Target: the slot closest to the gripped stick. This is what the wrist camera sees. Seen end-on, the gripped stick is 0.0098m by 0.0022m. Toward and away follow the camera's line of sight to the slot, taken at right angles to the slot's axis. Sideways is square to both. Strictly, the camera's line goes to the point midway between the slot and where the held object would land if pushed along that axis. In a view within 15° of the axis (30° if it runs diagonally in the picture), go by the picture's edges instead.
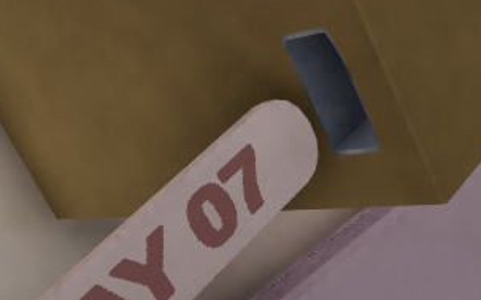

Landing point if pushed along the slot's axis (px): (316, 110)
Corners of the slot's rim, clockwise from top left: (283, 40), (329, 31), (381, 146), (334, 151)
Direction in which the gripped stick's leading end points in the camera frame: [0.62, -0.55, 0.56]
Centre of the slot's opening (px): (332, 93)
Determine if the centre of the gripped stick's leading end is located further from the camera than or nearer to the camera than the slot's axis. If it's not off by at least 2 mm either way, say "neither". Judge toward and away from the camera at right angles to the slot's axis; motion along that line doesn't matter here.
Further
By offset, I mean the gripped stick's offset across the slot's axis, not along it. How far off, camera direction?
3.6 mm too far from the camera.
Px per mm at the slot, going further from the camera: 6.6
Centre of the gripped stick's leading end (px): (303, 123)
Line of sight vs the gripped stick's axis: 48°
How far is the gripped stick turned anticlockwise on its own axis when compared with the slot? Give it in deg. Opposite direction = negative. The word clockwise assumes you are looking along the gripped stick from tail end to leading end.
6
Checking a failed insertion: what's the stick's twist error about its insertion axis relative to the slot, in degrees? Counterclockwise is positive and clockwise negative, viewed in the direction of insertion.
6°
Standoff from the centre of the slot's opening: 2.6 mm
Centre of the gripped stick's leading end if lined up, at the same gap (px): (319, 105)
